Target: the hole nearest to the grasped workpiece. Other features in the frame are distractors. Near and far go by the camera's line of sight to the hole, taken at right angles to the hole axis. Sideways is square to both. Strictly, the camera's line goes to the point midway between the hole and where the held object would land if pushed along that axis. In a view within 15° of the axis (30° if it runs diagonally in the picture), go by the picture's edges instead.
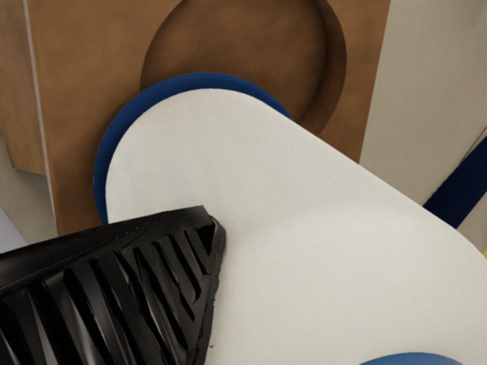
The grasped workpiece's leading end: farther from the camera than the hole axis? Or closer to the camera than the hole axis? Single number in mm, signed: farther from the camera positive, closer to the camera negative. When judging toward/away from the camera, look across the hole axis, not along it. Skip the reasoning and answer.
6.8
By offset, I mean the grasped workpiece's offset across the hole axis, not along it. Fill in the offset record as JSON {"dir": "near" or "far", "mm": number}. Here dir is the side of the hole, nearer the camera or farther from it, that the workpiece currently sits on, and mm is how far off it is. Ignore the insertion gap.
{"dir": "far", "mm": 6.8}
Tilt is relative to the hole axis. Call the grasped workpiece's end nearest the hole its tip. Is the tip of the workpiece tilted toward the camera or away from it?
away
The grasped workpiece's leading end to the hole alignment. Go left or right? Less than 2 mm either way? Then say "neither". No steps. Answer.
right
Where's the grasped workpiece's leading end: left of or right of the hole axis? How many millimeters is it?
25.9 mm left
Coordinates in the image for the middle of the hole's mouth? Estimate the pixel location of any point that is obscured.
(249,85)
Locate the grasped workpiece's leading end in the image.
(202,178)
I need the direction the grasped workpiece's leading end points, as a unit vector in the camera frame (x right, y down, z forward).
[-0.26, -0.32, 0.91]
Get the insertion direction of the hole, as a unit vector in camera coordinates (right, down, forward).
[-0.36, -0.50, 0.79]
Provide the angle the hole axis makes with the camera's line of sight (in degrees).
31.3
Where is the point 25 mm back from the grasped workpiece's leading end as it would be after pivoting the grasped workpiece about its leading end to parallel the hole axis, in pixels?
(235,230)
